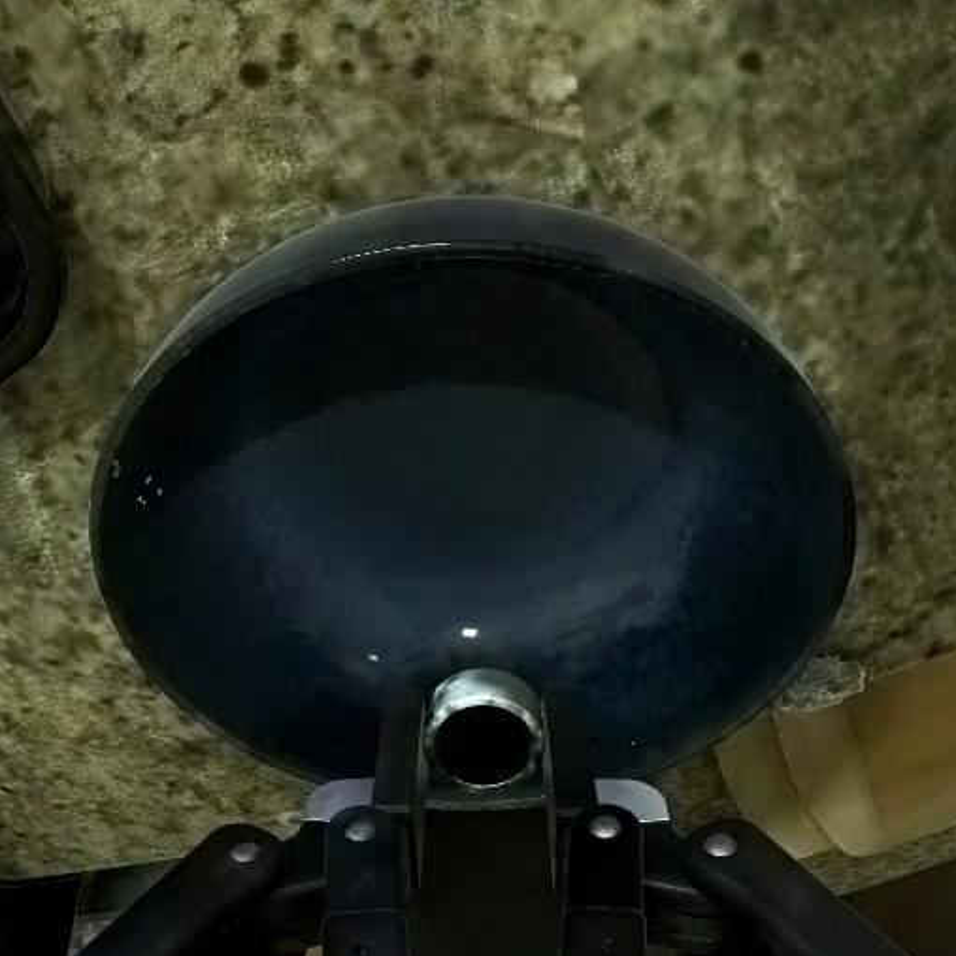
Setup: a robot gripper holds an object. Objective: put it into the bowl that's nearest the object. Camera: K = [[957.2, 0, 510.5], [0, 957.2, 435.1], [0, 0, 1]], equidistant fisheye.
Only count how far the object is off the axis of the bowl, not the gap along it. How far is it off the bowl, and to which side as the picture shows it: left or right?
2.3 mm to the right

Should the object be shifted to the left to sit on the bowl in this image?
Yes

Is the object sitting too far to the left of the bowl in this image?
No

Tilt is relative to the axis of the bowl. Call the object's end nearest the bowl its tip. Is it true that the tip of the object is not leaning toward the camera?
Yes

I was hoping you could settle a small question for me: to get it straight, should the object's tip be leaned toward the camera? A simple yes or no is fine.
Yes

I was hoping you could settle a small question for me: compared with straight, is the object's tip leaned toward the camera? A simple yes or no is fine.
No
